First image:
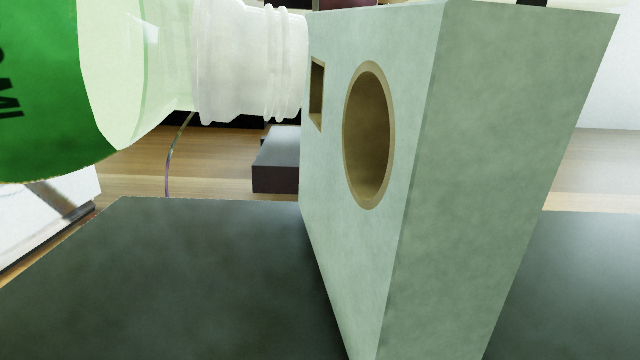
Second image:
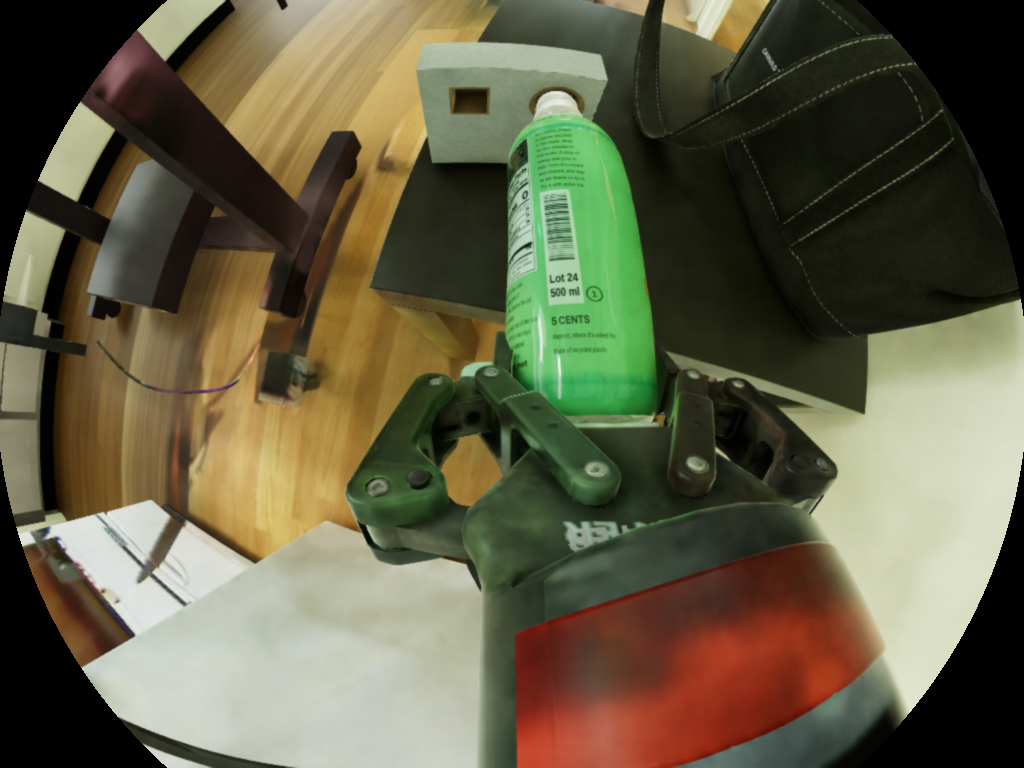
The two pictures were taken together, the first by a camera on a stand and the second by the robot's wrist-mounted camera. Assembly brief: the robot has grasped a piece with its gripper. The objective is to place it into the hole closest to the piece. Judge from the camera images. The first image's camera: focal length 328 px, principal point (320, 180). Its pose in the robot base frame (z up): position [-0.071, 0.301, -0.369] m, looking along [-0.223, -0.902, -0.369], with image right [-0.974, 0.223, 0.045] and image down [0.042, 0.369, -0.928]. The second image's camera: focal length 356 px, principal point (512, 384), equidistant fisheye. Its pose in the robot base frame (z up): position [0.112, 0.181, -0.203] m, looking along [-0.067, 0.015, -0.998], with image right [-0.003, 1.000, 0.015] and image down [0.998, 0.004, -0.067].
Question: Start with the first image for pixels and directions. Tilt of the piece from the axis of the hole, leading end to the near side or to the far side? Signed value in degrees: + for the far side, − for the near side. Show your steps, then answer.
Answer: Leading end at (297, 69)
50 mm back along its center line: (75, 40)
If it were straight, that would be at (79, 62)
The difference has a component of 2.0 px to the near side
At about 2.23 px/mm, that's 2.0 / 2.23 = 0.9 mm
Its rear end leans asin(0.9 / 50) = 1° that way, so its leading end points to the far side
=> +1
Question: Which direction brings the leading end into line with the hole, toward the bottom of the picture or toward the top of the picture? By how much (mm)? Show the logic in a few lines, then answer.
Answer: Leading end at (297, 69), hole at (362, 137)
Gap along the axis ≈ 18.2 mm
Pushed straight in, it lands at (363, 71)
Its miss has a component of 65.6 px toward the top of the picture
Scale that way ≈ 3.71 px/mm
Offset = 65.6 / 3.71 = 17.7 mm
=> Down, 17.7 mm
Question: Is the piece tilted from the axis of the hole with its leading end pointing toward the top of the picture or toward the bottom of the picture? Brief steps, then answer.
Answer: Leading end at (297, 69)
50 mm back along its center line: (75, 40)
If it were straight, that would be at (79, 62)
The difference has a component of 21.4 px toward the top of the picture
At about 4.81 px/mm, that's 21.4 / 4.81 = 4.4 mm
Its rear end leans asin(4.4 / 50) = 5° that way, so its leading end points toward the bottom of the picture
=> Down
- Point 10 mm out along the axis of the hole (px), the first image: (328, 137)
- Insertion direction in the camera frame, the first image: [0.97, -0.04, 0.22]
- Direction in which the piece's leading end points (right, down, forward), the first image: [0.96, 0.04, 0.26]
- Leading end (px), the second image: (556, 104)
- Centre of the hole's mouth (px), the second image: (556, 106)
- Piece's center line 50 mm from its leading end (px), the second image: (562, 151)
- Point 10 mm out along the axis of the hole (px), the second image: (557, 114)
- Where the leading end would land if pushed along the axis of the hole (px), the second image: (554, 89)
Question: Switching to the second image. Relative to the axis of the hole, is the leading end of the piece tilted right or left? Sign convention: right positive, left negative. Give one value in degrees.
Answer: -1
